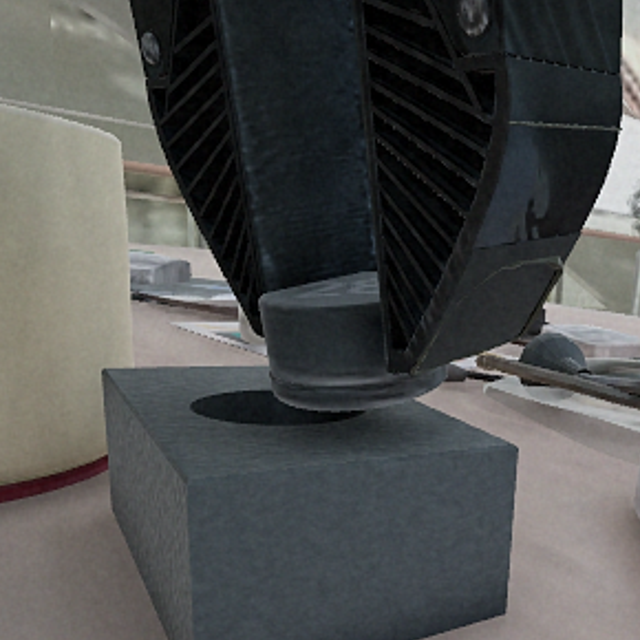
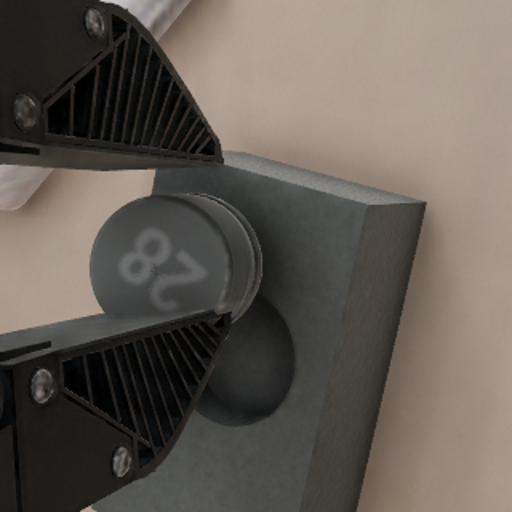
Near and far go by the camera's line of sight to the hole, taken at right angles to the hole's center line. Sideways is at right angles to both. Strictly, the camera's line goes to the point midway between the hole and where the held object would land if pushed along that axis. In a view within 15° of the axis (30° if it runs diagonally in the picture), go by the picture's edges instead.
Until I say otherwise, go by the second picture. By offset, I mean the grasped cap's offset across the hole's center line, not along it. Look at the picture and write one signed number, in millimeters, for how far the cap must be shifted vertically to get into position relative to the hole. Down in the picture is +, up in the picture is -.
+21.5 mm
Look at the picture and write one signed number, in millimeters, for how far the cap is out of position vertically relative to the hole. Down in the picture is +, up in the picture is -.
-21.5 mm
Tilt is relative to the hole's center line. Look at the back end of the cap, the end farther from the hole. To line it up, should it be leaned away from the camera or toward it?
Away
